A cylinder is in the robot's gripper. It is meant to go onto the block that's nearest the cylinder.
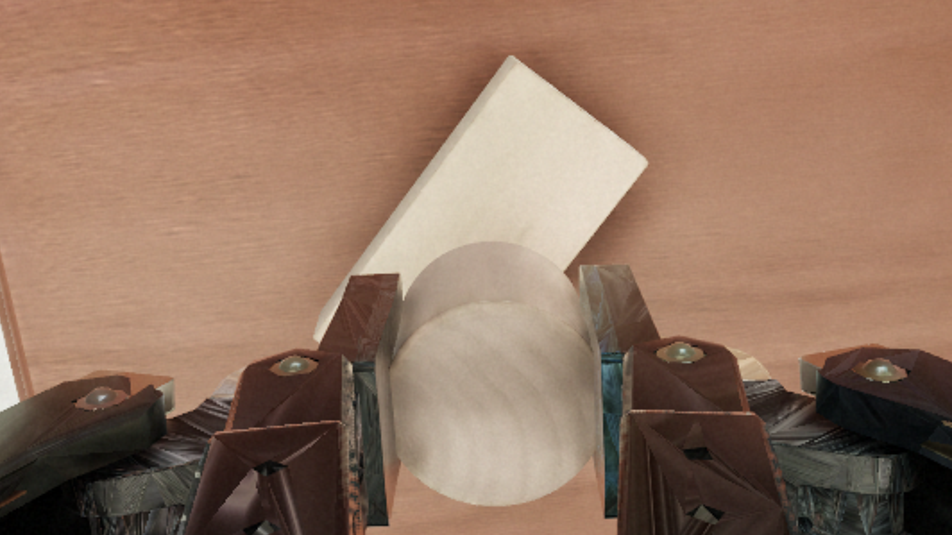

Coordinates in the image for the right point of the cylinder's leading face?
x=582, y=310

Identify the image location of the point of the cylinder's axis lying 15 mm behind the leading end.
x=492, y=365

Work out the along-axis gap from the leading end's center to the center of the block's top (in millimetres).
22

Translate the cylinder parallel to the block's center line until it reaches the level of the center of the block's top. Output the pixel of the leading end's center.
x=481, y=286

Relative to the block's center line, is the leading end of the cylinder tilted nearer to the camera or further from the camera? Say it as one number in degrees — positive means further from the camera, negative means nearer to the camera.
1

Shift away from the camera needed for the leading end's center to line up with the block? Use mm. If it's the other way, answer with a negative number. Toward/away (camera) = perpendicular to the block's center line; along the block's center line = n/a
-6

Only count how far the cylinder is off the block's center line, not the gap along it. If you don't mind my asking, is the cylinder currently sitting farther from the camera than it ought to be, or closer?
farther

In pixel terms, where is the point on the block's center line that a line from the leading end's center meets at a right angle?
x=488, y=292

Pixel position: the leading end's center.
x=491, y=329

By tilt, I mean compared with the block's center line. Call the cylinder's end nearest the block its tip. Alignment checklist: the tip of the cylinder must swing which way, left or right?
left

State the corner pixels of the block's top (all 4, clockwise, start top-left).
x=517, y=59, x=652, y=163, x=443, y=425, x=310, y=339

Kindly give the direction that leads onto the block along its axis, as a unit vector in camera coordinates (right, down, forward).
[-0.07, -0.30, 0.95]

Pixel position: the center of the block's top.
x=478, y=252
